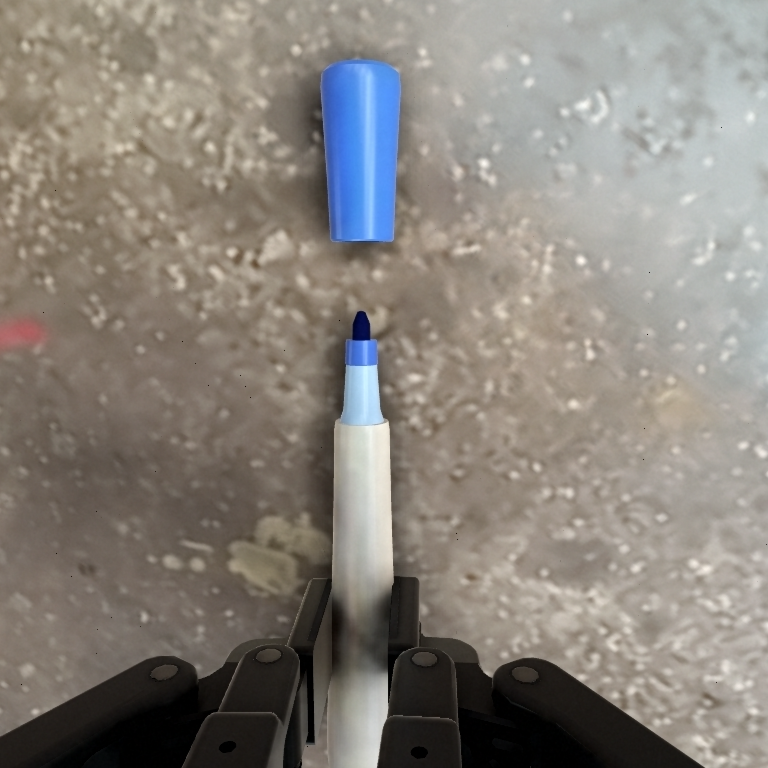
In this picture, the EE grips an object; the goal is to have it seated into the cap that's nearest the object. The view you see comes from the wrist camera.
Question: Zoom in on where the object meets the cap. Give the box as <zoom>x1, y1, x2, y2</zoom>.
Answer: <zoom>250, 210, 470, 430</zoom>
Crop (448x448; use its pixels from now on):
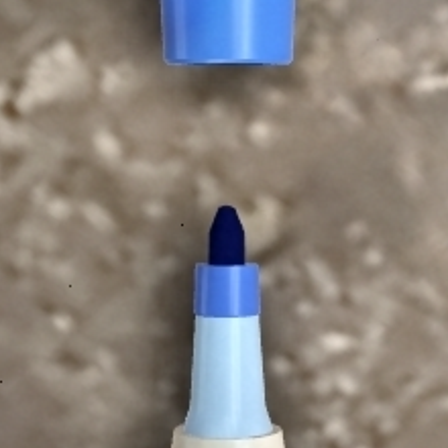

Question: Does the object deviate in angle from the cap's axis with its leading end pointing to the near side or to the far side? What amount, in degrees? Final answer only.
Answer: far side, 5.2 deg

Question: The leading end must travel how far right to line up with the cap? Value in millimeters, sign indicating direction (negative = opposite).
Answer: 0.4
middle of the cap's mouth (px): (228, 64)
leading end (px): (226, 204)
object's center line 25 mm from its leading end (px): (227, 410)
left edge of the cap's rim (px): (178, 64)
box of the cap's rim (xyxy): [179, 63, 276, 65]
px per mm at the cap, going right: 8.7
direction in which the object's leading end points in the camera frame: [0.00, -0.99, -0.13]
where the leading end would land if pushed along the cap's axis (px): (225, 64)
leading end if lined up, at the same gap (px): (229, 206)
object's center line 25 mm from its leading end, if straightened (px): (228, 406)
